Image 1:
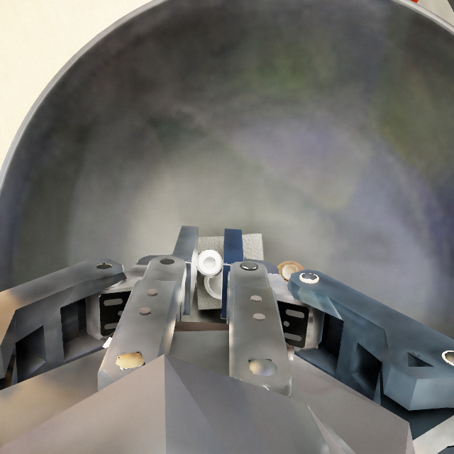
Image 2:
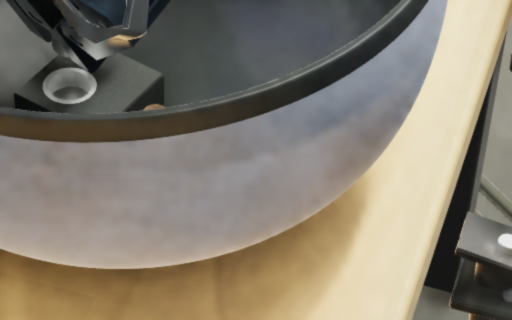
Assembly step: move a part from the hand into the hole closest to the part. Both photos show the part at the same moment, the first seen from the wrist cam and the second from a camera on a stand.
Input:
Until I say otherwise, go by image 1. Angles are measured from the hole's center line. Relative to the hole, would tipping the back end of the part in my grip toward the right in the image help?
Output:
No
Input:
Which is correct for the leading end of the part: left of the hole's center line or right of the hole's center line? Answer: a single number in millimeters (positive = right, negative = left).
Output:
-5
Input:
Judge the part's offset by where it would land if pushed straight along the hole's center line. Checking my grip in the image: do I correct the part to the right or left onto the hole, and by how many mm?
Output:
Right, 5 mm
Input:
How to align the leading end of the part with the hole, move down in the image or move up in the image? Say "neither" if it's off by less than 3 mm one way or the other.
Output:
Down
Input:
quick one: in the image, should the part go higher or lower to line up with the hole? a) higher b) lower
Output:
b
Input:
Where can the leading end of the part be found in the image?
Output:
(209,264)
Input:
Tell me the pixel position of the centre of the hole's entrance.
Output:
(221,281)
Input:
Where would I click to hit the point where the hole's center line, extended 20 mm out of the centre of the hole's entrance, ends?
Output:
(219,278)
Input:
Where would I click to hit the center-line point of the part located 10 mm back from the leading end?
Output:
(209,262)
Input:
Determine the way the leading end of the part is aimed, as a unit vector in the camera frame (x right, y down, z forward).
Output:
[-0.04, 0.17, 0.99]
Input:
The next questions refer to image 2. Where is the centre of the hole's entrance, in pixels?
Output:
(69,85)
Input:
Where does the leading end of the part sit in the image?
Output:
(70,45)
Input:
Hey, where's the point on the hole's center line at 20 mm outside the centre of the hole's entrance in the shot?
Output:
(67,32)
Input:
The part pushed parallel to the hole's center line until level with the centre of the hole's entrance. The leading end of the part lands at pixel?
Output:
(72,66)
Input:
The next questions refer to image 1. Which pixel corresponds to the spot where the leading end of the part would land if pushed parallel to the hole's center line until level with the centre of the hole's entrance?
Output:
(211,266)
